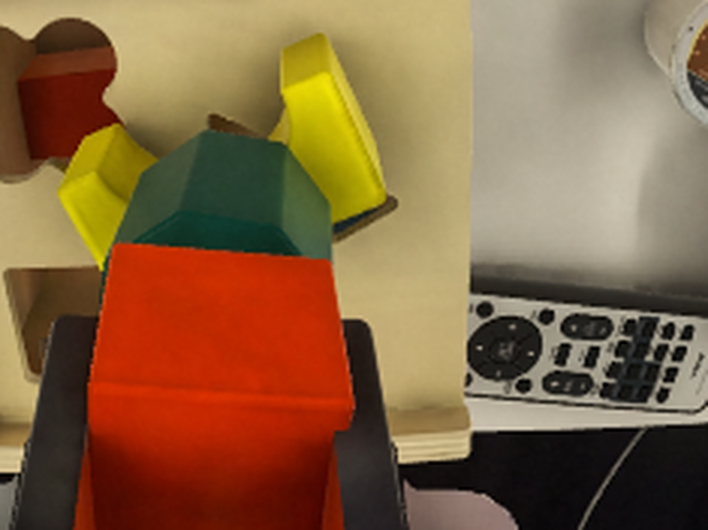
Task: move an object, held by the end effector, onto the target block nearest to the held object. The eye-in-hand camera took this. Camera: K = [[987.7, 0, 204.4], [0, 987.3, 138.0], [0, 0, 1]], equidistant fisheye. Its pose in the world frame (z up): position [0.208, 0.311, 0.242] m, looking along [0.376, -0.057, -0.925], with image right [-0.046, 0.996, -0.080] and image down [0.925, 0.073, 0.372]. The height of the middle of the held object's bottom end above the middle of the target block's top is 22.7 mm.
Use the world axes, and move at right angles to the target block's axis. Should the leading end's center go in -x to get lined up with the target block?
no

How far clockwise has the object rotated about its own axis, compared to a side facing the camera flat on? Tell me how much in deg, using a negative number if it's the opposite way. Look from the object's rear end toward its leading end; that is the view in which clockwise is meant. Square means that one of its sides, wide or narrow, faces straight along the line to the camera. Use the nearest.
4

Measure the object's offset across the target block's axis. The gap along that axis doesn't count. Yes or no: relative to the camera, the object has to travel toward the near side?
No

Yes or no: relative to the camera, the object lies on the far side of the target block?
No

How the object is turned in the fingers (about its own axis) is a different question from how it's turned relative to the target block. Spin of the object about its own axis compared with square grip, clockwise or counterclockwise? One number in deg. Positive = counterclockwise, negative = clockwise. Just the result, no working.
-4

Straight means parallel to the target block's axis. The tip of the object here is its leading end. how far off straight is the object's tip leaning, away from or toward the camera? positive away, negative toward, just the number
-4°

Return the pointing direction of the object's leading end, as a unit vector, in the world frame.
[-0.08, -0.07, -0.99]

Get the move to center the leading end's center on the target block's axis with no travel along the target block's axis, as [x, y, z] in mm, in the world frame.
[12.3, -1.3, 0.0]

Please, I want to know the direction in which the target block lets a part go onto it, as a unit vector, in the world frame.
[0.00, 0.00, -1.00]
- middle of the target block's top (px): [212, 324]
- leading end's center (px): [213, 338]
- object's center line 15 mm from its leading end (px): [212, 412]
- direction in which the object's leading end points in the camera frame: [0.02, -0.45, 0.89]
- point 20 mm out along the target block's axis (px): [201, 397]
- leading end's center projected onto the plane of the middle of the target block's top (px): [223, 259]
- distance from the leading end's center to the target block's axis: 12.3 mm
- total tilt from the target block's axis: 6°
